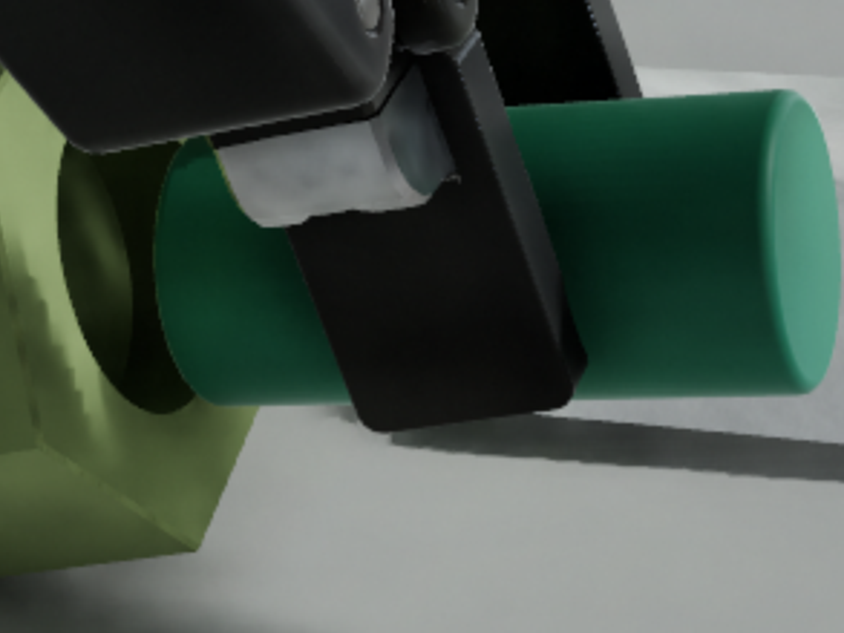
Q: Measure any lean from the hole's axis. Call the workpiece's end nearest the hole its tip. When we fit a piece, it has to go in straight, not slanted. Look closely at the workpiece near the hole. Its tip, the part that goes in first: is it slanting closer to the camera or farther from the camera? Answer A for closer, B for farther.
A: A
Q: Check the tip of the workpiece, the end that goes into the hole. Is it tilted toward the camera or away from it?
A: Toward the camera
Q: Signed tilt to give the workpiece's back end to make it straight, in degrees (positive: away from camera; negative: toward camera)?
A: -2°
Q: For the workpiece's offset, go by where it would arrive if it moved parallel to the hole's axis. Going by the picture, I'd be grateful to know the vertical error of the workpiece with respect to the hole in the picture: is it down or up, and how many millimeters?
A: Down, 3 mm
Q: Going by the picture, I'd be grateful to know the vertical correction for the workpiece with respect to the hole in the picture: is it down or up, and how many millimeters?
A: Up, 3 mm
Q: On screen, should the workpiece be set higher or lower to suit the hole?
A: higher
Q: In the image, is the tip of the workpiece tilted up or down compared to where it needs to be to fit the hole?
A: up
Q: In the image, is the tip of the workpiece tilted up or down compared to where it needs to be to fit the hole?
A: up
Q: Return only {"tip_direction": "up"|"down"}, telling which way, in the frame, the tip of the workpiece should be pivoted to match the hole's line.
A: {"tip_direction": "down"}
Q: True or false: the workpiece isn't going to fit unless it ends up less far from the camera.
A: True
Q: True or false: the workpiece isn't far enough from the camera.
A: False
